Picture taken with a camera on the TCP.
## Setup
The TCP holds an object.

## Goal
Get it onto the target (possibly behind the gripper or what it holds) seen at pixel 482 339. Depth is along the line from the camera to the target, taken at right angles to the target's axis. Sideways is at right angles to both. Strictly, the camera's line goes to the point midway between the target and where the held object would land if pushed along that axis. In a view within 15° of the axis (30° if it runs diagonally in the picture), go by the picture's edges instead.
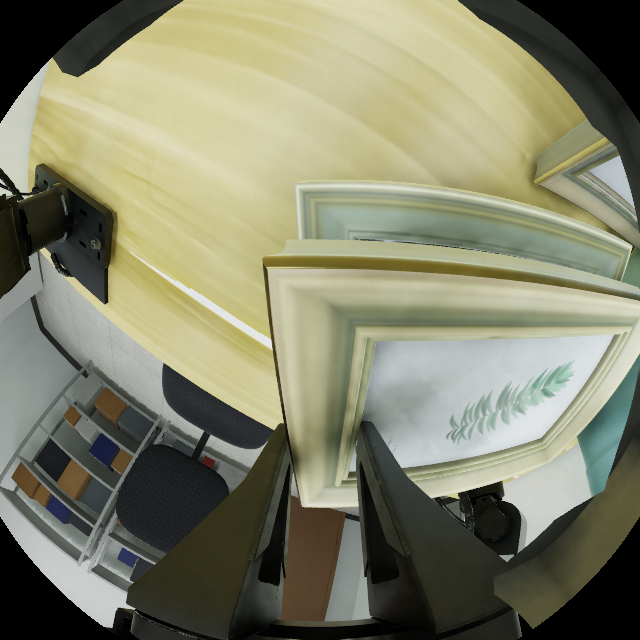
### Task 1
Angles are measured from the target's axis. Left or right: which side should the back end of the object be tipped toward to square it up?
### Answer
Left

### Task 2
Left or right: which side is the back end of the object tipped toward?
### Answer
Right

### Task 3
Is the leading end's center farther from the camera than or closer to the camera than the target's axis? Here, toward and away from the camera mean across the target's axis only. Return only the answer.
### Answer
farther

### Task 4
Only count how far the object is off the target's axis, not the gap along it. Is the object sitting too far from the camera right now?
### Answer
Yes

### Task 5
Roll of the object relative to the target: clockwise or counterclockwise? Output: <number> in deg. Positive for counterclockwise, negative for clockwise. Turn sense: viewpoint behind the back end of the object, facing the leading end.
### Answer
-2

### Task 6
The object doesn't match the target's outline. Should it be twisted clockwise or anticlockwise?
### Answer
anticlockwise

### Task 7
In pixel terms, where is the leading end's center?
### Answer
[493, 399]

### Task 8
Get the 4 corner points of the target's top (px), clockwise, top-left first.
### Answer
[292, 182], [633, 245], [547, 415], [311, 408]

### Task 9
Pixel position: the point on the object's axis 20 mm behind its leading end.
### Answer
[510, 431]

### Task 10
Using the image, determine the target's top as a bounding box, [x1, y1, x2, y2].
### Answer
[292, 182, 633, 415]

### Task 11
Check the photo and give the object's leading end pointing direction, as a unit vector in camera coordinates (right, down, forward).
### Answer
[0.01, -0.55, 0.84]

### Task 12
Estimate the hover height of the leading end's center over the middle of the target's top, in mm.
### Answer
29.5 mm

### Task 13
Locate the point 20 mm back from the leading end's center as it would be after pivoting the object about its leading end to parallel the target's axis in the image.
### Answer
[504, 433]

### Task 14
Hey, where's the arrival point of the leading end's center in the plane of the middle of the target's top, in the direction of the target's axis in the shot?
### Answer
[479, 359]
